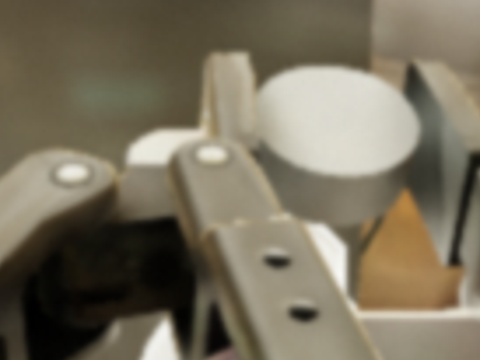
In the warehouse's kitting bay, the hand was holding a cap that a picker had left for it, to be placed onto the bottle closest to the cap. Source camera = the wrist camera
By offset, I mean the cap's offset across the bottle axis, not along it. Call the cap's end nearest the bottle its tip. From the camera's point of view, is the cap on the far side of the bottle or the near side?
The far side
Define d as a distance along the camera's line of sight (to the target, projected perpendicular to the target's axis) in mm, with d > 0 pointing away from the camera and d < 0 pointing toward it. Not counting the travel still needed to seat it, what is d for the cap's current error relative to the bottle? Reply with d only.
6.4
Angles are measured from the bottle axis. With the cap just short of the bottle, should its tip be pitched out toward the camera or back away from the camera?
Back away from the camera
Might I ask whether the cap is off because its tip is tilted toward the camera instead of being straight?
Yes
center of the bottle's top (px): [286, 258]
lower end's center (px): [326, 167]
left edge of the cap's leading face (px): [246, 153]
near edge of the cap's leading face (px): [316, 224]
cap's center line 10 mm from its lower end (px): [334, 125]
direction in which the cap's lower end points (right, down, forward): [-0.04, 0.84, 0.55]
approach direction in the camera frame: [-0.03, 0.80, 0.59]
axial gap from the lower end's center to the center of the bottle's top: 20.3 mm
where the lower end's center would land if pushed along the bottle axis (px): [312, 237]
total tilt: 3.5 degrees
